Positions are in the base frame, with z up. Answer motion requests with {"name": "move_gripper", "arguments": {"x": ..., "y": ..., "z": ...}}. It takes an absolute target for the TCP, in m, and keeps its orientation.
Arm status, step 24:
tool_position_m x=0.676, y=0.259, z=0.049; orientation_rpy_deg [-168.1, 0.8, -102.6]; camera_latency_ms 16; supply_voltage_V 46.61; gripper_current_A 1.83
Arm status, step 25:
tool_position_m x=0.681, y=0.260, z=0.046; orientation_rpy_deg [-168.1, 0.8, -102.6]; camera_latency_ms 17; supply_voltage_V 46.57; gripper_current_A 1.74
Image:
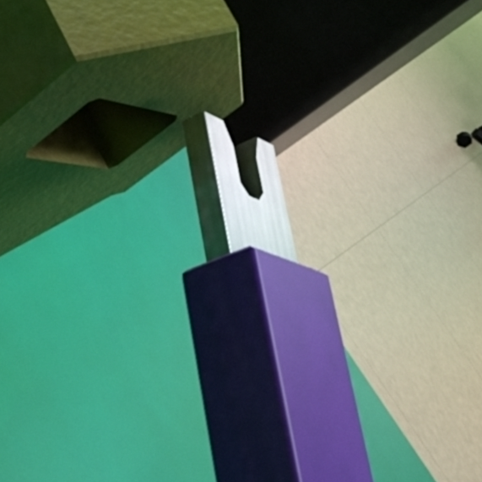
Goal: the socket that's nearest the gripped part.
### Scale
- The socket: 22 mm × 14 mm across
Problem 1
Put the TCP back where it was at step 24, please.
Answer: {"name": "move_gripper", "arguments": {"x": 0.676, "y": 0.259, "z": 0.049}}
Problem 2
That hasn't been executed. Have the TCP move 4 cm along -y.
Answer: {"name": "move_gripper", "arguments": {"x": 0.681, "y": 0.220, "z": 0.046}}
